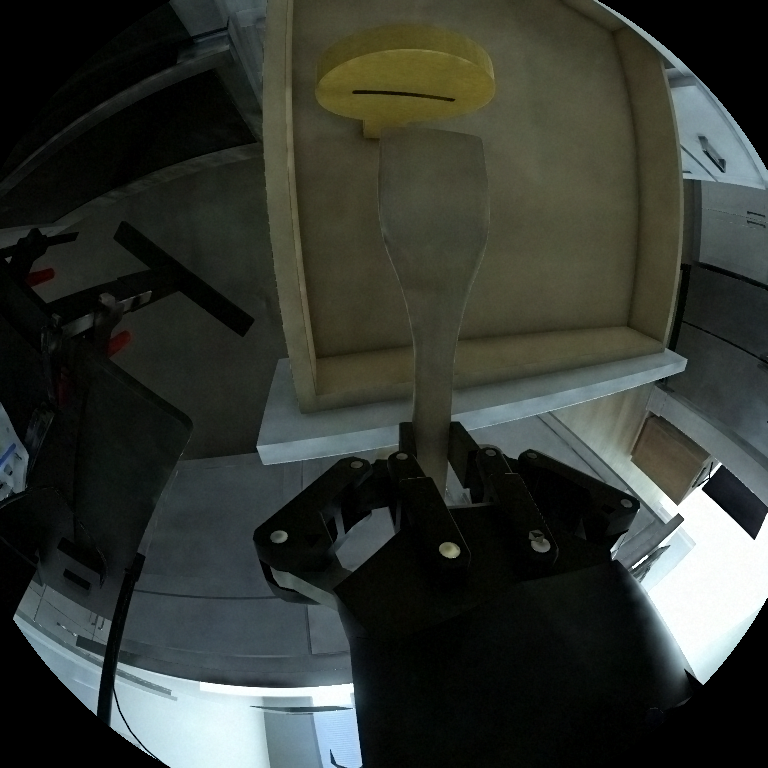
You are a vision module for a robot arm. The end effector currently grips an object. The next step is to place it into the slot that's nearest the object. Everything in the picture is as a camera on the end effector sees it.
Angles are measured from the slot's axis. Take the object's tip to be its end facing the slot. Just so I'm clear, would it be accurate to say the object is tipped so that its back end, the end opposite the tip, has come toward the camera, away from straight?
Yes

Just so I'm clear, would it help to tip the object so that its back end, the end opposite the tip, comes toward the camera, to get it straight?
No

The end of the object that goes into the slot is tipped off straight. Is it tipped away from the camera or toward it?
away

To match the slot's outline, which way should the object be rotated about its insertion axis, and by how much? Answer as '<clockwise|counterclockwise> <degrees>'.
clockwise 10

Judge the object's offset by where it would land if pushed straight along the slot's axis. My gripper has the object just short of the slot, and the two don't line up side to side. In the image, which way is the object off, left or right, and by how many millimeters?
Right, 13.7 mm

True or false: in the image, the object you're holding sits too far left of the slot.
False

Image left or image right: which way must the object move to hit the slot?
Image left
